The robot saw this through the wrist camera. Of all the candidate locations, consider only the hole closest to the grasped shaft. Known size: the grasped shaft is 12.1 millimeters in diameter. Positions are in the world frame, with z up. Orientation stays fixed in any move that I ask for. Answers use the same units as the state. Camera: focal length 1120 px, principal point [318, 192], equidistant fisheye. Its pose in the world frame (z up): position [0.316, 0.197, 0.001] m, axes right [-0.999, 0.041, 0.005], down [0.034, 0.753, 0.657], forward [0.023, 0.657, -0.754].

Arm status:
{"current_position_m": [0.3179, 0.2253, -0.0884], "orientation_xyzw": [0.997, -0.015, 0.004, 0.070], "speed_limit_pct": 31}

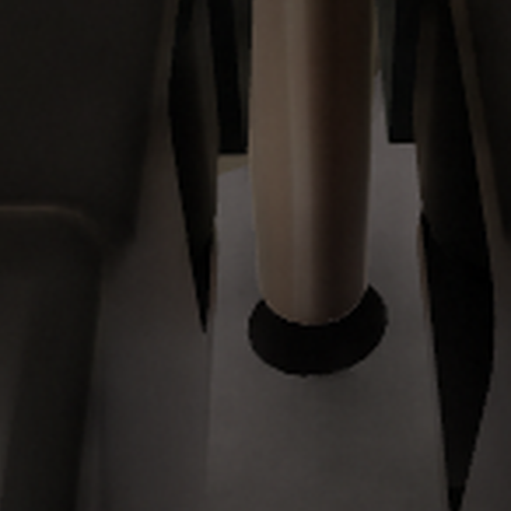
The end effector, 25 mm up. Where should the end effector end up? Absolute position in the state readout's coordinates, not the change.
[0.3179, 0.2253, -0.0634]
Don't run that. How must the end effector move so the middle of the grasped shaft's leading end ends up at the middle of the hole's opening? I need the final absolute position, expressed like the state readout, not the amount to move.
[0.3176, 0.2295, -0.0868]
